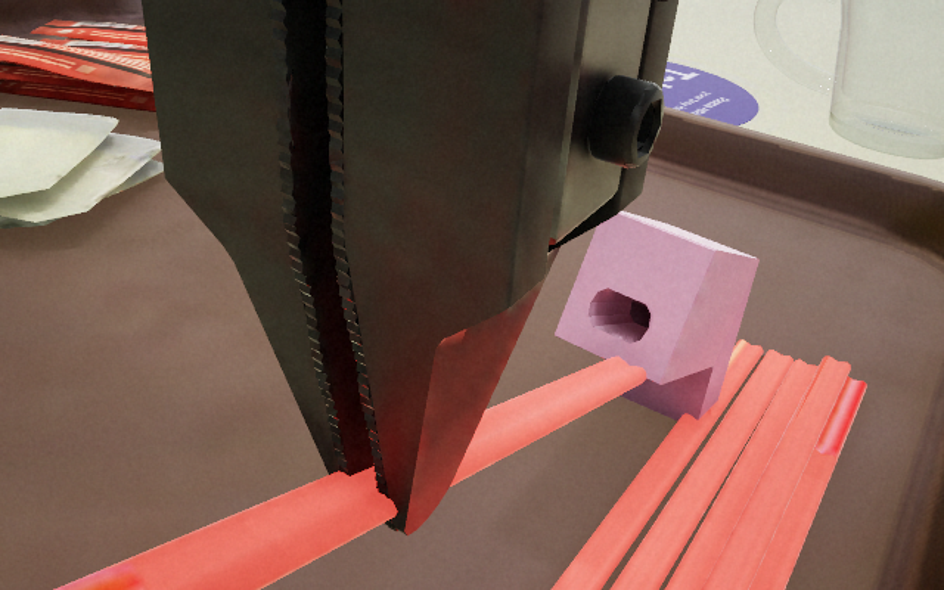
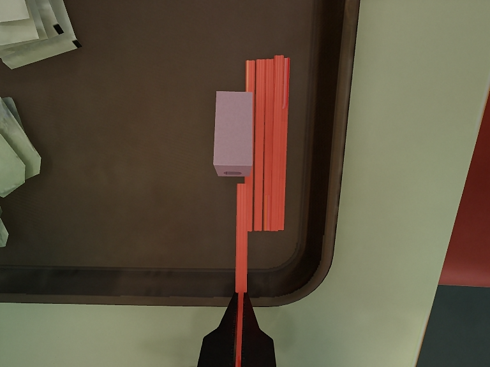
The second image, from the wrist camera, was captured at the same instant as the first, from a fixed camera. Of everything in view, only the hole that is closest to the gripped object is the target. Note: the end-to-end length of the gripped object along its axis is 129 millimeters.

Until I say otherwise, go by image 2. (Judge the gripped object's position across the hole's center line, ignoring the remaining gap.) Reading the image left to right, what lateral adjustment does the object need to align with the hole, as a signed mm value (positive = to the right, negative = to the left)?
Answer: -6.0 mm

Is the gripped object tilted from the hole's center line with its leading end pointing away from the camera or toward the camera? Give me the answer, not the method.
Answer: toward

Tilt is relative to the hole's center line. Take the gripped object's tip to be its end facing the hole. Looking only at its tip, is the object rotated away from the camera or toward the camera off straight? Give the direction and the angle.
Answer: Toward the camera, 5°

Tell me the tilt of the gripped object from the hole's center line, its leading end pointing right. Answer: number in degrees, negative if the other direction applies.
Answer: 0

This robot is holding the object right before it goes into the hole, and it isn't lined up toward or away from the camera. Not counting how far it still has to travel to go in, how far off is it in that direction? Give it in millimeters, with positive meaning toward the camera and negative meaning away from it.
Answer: -6.6 mm

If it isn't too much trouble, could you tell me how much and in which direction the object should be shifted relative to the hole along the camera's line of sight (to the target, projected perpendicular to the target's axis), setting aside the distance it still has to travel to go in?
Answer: 6.6 mm toward the camera
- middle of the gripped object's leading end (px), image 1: [627, 369]
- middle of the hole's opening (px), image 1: [618, 315]
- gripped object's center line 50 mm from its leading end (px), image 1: [481, 439]
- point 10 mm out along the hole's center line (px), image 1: [599, 317]
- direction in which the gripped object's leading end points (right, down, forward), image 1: [0.47, -0.08, 0.88]
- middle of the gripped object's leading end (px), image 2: [242, 183]
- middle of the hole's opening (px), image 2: [232, 173]
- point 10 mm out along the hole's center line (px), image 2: [232, 189]
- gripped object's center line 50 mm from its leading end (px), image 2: [241, 268]
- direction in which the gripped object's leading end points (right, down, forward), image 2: [0.01, -0.99, 0.13]
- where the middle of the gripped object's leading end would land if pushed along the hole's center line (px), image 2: [242, 176]
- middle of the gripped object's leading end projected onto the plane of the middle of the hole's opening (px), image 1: [636, 367]

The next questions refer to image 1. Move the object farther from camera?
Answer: Yes

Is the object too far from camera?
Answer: No
